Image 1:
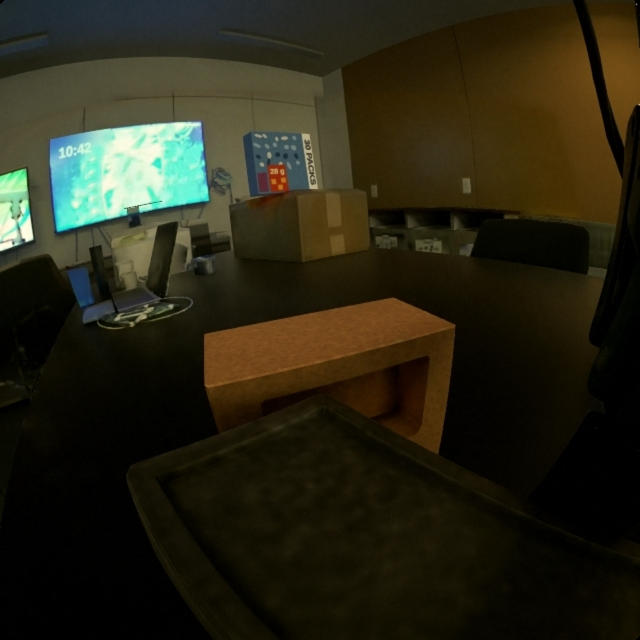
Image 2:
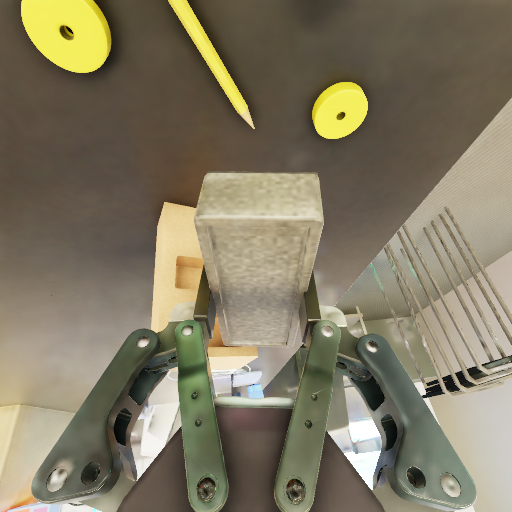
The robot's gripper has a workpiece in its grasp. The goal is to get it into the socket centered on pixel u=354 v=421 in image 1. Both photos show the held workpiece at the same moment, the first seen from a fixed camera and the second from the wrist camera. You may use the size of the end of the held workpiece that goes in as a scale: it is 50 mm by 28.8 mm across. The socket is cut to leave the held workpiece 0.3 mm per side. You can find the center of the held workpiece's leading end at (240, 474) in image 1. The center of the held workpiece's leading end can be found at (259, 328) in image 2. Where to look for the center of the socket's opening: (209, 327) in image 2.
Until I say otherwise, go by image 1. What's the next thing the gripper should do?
Tilt the workpiece's back end 24 degrees to the left and 11 degrees nearer to the camera, pivoting on its leading end. Turn it 10 degrees anticlockwise, as seen from its back end. Shift the workpiece 32 mm to the right and 12 mm further from the camera. Then slide it straight in.
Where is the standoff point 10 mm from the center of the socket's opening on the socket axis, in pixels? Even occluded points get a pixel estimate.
(370, 442)
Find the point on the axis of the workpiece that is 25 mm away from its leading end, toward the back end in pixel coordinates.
(321, 547)
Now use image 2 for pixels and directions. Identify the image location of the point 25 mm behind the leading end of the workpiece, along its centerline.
(259, 313)
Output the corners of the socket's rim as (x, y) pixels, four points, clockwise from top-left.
(174, 306), (239, 309), (243, 347), (174, 347)
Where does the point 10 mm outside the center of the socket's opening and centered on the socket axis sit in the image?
(214, 322)
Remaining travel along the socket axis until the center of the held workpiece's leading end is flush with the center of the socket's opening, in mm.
13 mm
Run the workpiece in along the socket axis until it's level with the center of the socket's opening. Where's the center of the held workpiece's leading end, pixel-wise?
(252, 334)
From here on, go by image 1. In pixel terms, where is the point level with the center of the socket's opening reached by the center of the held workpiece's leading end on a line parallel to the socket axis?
(233, 439)
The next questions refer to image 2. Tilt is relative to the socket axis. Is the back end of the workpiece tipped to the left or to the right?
left
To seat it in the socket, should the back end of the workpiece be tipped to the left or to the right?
right
